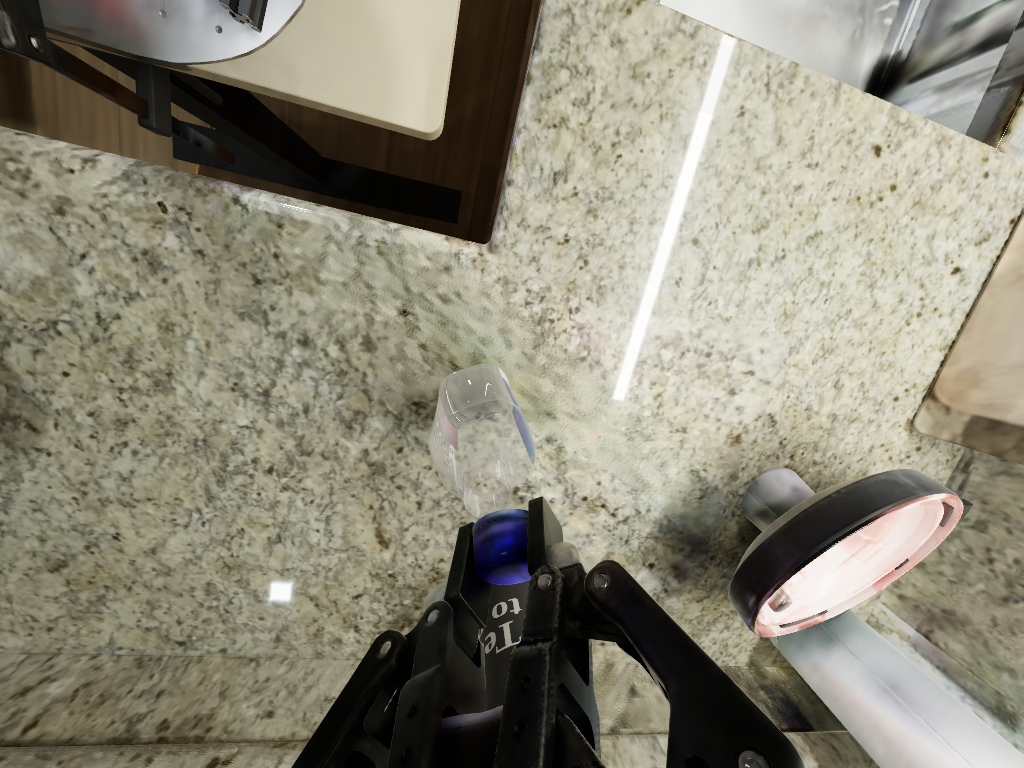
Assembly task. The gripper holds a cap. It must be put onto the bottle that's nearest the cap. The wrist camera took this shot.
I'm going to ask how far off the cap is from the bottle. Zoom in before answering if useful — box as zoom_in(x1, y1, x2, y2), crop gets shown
zoom_in(430, 420, 600, 590)
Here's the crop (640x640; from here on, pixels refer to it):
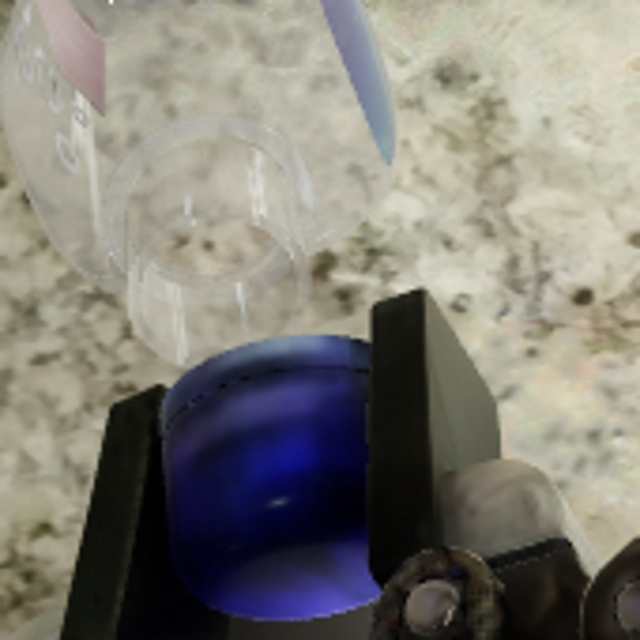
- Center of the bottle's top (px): (219, 291)
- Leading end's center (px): (288, 399)
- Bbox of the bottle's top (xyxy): [125, 208, 311, 372]
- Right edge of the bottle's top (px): (311, 274)
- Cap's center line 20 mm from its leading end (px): (309, 574)
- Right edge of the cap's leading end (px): (414, 381)
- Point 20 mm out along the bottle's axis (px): (232, 385)
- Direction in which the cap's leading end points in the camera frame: [-0.12, -0.66, 0.74]
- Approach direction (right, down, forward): [-0.14, -0.27, 0.95]
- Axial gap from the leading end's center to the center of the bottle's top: 23.7 mm
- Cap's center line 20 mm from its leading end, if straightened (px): (312, 522)
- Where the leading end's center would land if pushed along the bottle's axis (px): (266, 287)
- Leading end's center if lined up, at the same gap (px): (234, 405)
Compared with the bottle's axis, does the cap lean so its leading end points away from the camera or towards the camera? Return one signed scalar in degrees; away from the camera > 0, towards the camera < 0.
-25
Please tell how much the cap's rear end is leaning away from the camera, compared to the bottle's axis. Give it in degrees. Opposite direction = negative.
25
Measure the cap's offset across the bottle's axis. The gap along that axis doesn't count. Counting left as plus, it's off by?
-6.4 mm
